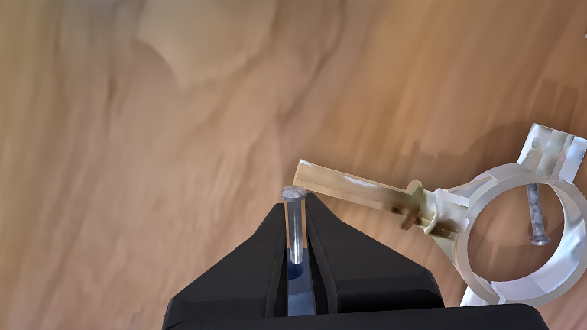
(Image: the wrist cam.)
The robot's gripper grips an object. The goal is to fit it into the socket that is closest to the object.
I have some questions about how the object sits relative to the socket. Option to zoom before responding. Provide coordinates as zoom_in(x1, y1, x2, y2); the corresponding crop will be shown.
zoom_in(230, 160, 380, 310)
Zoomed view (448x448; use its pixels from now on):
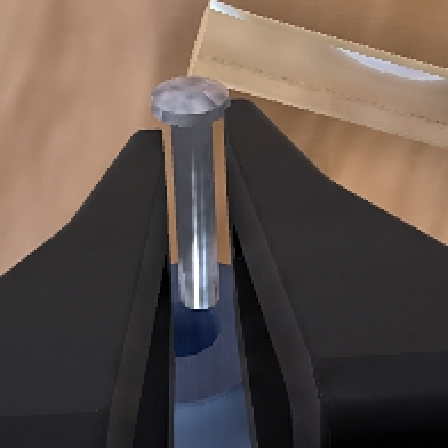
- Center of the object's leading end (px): (199, 297)
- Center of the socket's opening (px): (184, 328)
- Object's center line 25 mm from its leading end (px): (190, 107)
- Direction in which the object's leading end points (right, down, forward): [0.04, 0.89, 0.45]
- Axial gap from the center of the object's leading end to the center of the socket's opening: 8.5 mm
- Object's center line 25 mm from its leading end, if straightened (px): (160, 132)
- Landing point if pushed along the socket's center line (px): (211, 347)

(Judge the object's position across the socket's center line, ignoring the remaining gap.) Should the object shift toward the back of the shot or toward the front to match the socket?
Toward the back

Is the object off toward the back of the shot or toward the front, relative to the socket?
Toward the front

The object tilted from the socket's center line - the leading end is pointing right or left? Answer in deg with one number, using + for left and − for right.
9

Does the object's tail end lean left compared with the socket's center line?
No

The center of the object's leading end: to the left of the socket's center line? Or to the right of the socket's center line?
Right

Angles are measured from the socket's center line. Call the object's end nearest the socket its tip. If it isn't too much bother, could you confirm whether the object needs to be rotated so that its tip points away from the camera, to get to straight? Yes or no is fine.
Yes

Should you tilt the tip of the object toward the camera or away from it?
away
